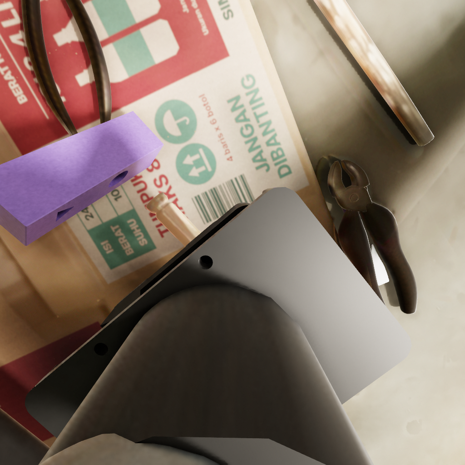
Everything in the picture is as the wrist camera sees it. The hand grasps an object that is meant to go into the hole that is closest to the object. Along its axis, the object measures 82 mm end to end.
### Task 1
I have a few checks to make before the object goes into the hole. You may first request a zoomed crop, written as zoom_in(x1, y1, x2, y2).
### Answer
zoom_in(90, 140, 210, 260)
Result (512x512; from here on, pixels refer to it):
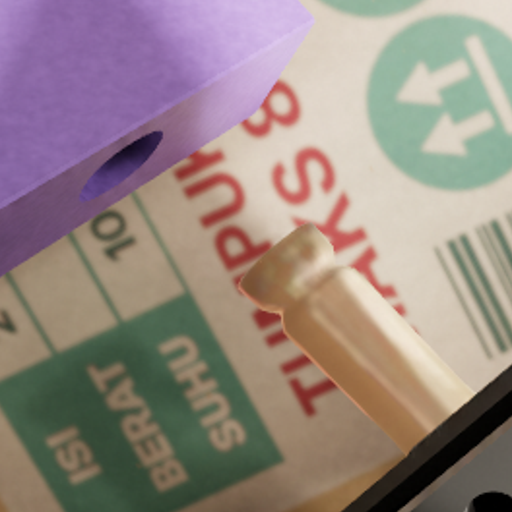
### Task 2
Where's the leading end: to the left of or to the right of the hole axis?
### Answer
Right
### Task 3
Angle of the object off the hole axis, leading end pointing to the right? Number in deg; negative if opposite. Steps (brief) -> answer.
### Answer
Leading end at [272, 252]
30 mm back along its center line: [411, 393]
If it were straight, that would be at [411, 393]
The difference has a component of 0.8 px to the left
At about 6.38 px/mm, that's 0.8 / 6.38 = 0.1 mm
Its back end leans asin(0.1 / 30) = 0° that way
So: 0
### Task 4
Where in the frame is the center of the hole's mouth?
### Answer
[121, 166]
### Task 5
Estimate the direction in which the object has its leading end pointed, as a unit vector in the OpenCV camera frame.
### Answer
[-0.67, -0.72, -0.20]
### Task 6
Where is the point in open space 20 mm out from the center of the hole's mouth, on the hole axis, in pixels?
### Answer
[221, 266]
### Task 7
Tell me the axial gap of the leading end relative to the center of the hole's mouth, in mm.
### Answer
23.5 mm
